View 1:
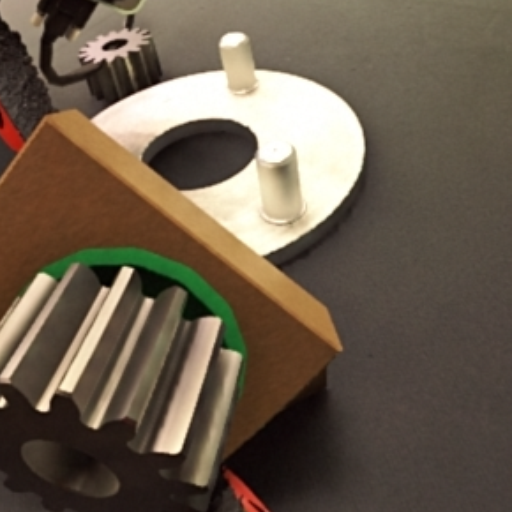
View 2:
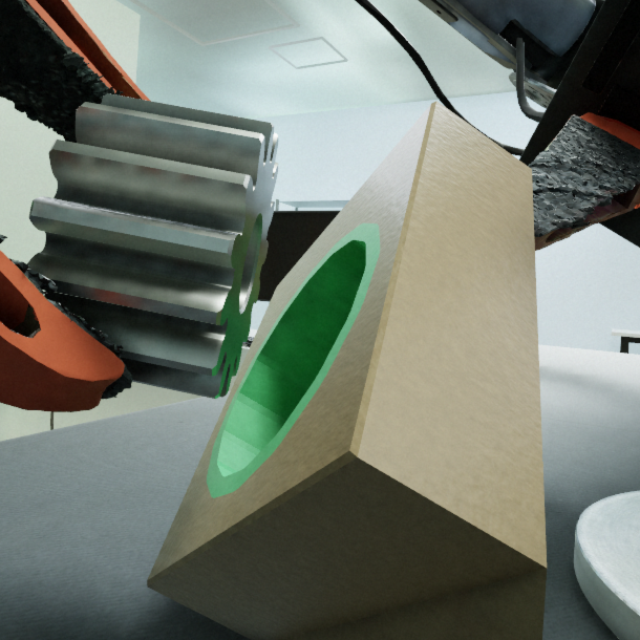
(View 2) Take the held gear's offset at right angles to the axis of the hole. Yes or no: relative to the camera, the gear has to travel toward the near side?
No

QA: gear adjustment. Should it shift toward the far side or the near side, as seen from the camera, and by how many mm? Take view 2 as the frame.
Far side, 5 mm

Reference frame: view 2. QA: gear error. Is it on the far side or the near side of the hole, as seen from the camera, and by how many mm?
Near side, 5 mm

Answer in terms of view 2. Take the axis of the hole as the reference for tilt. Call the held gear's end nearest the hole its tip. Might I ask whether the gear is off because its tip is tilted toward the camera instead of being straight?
Yes

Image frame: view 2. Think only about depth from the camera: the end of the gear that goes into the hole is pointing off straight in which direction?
Toward the camera

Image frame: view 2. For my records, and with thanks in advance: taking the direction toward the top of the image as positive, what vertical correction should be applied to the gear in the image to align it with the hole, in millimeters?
-9 mm

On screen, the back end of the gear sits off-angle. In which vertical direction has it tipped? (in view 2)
Down

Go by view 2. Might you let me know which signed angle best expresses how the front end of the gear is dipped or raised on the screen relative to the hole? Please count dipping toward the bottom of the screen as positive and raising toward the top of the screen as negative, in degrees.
-20°

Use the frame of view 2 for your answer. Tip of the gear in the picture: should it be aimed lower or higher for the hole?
lower
